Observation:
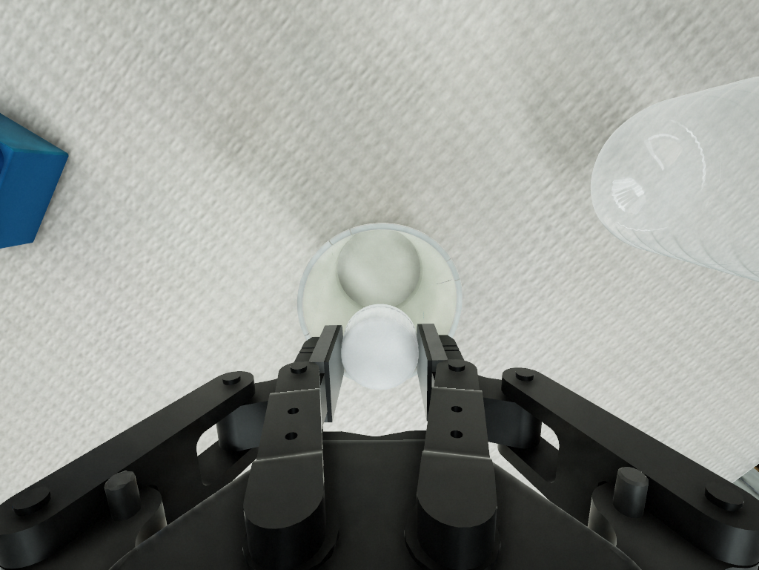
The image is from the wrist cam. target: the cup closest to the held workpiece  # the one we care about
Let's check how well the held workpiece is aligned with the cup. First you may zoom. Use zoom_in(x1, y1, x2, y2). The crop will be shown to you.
zoom_in(280, 110, 650, 480)
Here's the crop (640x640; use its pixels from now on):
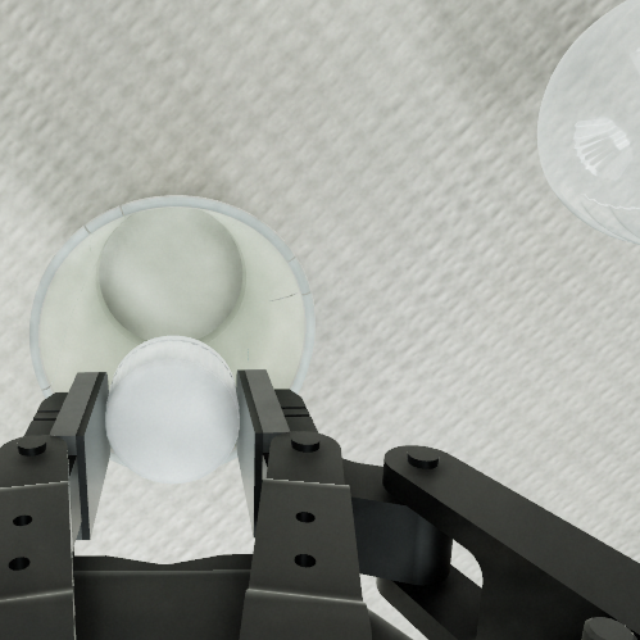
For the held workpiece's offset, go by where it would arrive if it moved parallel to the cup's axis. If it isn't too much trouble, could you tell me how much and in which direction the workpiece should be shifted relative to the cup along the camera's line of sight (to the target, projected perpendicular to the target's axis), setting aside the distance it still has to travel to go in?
13.5 mm toward the camera
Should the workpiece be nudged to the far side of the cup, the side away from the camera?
No
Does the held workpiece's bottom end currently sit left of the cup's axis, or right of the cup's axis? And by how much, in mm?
left, 1.0 mm
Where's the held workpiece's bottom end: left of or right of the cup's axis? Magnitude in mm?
left, 1.0 mm
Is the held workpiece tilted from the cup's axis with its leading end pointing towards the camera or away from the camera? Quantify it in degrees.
away, 2.4°
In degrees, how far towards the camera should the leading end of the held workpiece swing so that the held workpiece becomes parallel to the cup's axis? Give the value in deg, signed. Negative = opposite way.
2.4
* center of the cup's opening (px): [175, 344]
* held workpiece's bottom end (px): [173, 395]
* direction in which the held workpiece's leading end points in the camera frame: [0.02, -0.23, 0.97]
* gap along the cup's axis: 1.1 mm
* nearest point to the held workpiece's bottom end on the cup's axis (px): [175, 345]
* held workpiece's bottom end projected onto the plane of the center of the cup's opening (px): [173, 393]
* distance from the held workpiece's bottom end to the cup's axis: 13.5 mm
